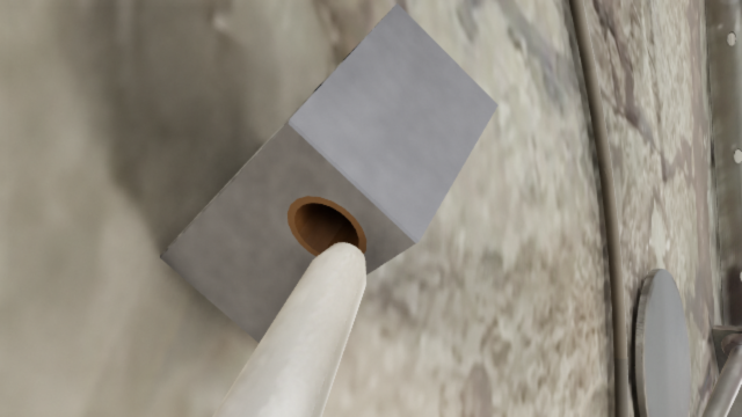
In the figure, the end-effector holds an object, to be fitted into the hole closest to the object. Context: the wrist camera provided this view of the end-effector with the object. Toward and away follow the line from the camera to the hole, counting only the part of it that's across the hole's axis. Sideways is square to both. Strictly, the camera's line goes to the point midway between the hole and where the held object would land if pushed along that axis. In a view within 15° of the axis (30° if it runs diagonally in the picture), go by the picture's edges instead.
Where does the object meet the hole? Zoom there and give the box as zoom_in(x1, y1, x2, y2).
zoom_in(180, 77, 520, 417)
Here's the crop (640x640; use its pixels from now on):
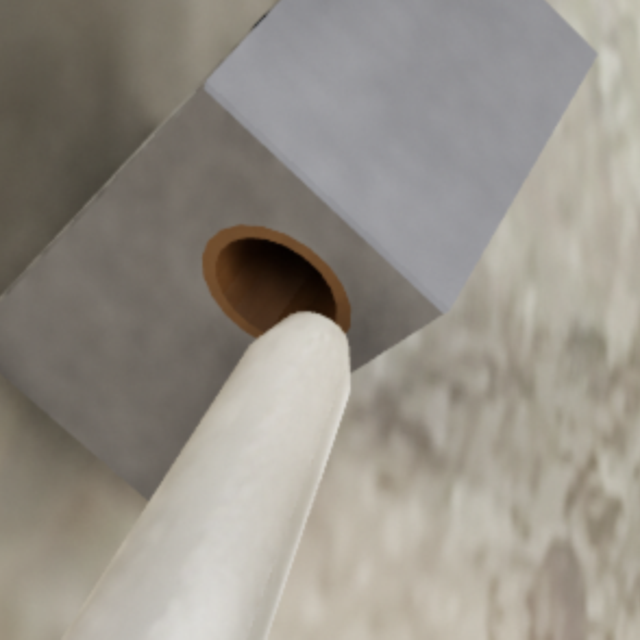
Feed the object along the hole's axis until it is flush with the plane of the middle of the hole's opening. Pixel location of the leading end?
[339, 300]
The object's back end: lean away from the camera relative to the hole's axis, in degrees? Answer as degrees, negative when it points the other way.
-9
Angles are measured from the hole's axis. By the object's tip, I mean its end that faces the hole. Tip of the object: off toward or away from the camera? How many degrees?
Away, 9°
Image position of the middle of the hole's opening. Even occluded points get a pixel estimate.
[275, 291]
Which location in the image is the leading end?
[315, 336]
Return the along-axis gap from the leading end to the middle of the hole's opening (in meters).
0.0048 m
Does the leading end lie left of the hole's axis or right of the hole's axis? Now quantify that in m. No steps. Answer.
right, 0.0052 m
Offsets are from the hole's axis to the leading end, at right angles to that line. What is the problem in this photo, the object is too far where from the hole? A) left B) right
B
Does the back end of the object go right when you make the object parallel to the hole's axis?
no
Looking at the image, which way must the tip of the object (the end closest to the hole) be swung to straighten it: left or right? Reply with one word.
right
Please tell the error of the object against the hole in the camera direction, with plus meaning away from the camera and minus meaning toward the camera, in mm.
-4.0 mm
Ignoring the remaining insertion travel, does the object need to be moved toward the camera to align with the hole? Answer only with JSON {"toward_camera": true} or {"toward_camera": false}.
{"toward_camera": false}
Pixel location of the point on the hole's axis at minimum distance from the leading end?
[250, 326]
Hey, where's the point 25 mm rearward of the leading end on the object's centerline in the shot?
[212, 549]
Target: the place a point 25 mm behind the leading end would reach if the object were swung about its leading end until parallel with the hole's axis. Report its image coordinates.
[168, 557]
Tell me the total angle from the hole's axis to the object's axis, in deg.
10 degrees
